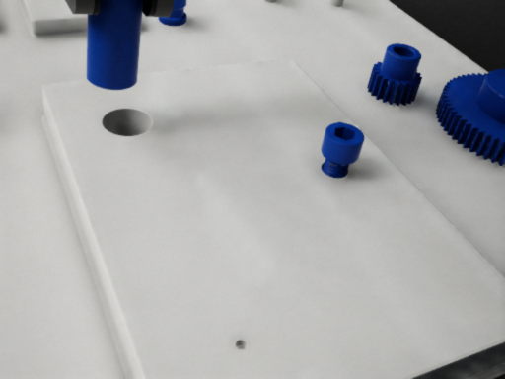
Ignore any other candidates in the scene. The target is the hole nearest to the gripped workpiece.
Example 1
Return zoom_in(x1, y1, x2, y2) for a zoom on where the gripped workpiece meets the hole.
zoom_in(0, 0, 240, 240)
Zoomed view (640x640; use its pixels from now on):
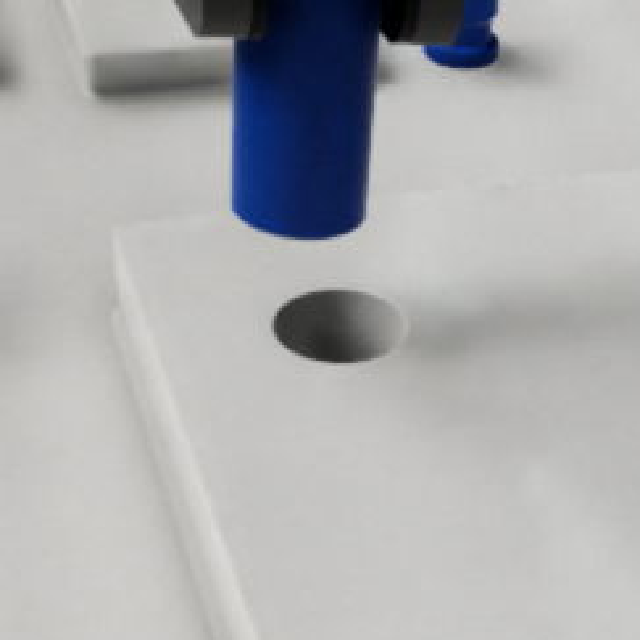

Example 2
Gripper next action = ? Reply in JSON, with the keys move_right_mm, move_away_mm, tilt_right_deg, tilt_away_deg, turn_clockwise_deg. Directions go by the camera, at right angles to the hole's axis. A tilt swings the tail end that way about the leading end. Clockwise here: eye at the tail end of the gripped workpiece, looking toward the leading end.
{"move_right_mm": 4.8, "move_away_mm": -0.3, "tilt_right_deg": -4, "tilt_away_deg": -4, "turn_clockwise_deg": 0}

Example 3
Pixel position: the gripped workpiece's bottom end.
(298,211)

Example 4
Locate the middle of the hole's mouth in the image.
(340,324)

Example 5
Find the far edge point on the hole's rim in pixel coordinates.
(339,288)

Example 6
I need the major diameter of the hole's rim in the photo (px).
133 px

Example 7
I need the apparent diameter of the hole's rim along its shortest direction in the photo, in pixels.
73 px

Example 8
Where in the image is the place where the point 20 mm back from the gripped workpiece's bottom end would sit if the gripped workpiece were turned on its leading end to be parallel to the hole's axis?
(294,57)

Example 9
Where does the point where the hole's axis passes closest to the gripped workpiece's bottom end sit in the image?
(339,213)

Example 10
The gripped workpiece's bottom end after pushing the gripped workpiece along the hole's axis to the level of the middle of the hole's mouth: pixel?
(302,323)
